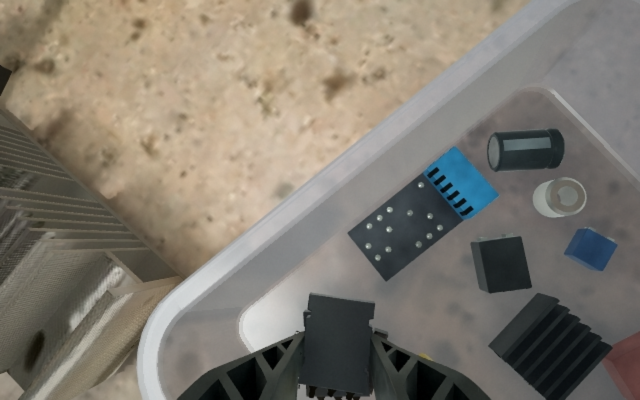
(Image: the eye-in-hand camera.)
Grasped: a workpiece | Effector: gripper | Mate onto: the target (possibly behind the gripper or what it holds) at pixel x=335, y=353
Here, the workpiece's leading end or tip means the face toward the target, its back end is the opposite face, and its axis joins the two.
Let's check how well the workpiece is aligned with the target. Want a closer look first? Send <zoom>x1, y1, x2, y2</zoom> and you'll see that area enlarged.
<zoom>220, 170, 450, 400</zoom>
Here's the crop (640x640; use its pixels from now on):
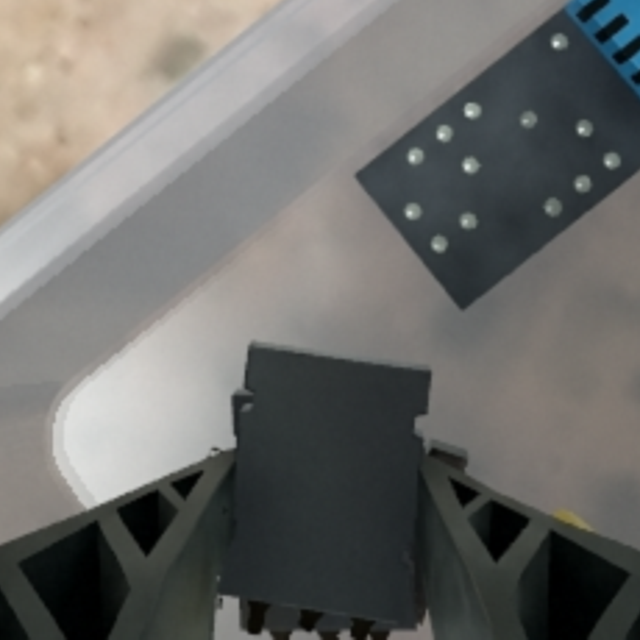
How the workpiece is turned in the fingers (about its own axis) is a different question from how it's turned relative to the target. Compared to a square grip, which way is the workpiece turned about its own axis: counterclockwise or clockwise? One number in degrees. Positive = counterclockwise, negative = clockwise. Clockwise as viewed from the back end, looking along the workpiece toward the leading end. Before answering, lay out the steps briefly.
Across its leading end, its midline runs from [237, 457] to [416, 485]
Square in the fingers, that would run from [237, 469] to [416, 473]
So it's rolled about 7° clockwise
So: -7
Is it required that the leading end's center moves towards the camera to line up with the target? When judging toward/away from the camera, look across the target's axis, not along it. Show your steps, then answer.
Leading end at [326, 471], target at [322, 511]
Gap along the axis ≈ 3.2 mm
Pushed straight on, it lands at [328, 464]
Its miss has a component of 46.9 px towards the camera
Scale that way ≈ 9.21 px/mm
Offset = 46.9 / 9.21 = 5.1 mm
So: No
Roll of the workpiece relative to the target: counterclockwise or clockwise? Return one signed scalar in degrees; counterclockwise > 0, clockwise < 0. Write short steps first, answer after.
Across its leading end, its midline runs from [237, 457] to [416, 485]
Matched to the target, that would run from [237, 473] to [416, 469]
So it's rolled about 10° clockwise
So: -10
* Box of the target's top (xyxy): [230, 390, 418, 632]
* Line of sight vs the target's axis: 17°
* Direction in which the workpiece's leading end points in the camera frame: [0.08, 0.12, 0.99]
